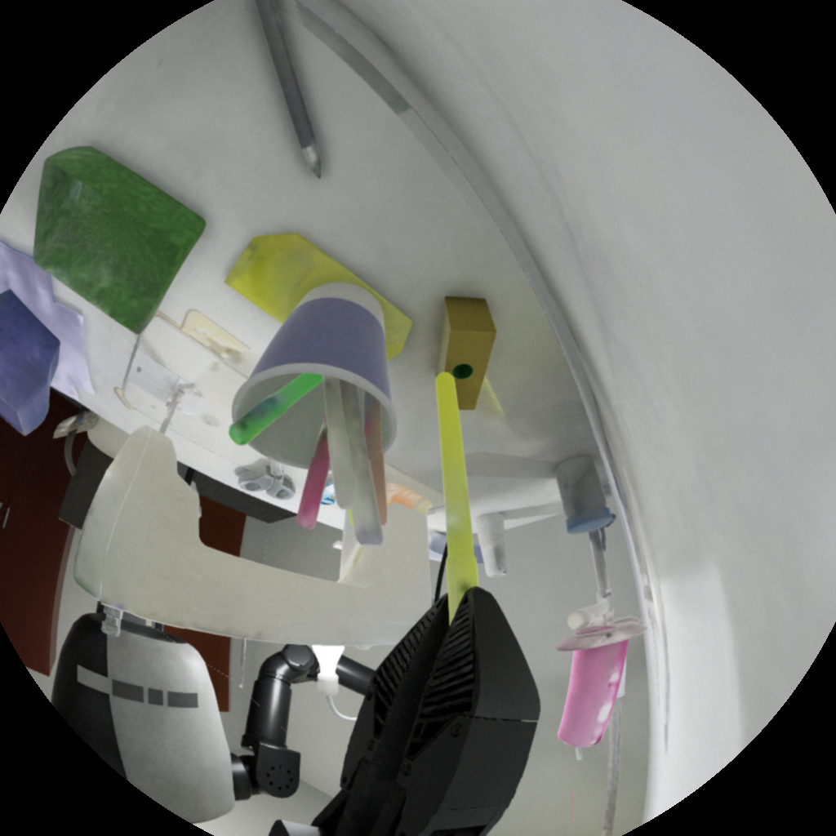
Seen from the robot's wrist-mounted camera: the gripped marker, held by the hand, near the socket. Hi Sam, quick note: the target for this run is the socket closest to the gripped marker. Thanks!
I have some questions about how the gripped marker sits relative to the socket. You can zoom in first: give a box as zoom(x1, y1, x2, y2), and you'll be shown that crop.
zoom(370, 300, 520, 450)
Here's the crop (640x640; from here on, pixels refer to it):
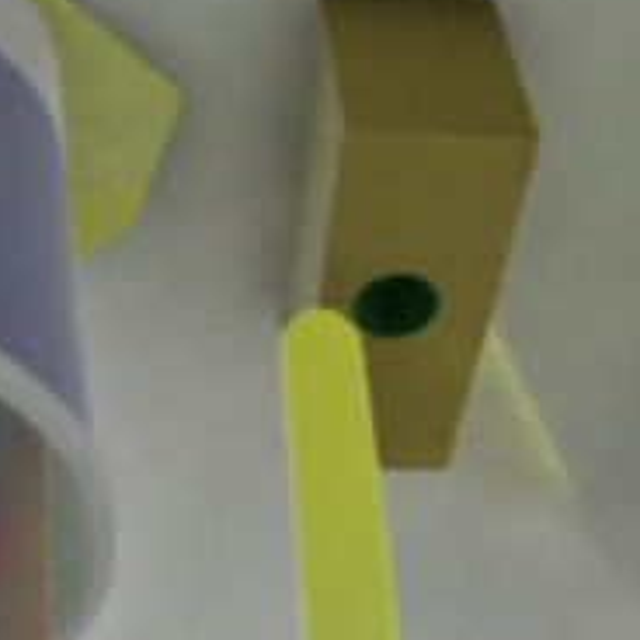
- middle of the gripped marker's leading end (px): (317, 327)
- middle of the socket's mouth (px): (396, 306)
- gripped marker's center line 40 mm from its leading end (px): (342, 573)
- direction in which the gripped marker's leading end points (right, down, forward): [-0.02, -0.80, 0.60]
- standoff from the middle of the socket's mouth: 21.2 mm
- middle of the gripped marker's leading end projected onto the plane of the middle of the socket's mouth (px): (305, 223)
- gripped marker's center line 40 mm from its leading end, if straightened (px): (344, 575)
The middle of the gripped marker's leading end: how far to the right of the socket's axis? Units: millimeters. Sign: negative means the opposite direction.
-11.7
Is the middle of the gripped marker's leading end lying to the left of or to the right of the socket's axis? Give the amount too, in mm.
left, 11.7 mm
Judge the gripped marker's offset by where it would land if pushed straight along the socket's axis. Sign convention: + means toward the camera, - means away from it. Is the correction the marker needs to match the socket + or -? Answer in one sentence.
The correction is -.
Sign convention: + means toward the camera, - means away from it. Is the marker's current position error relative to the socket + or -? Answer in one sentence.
The error is +.
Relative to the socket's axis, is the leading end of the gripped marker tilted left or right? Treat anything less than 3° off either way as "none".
none
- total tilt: 1°
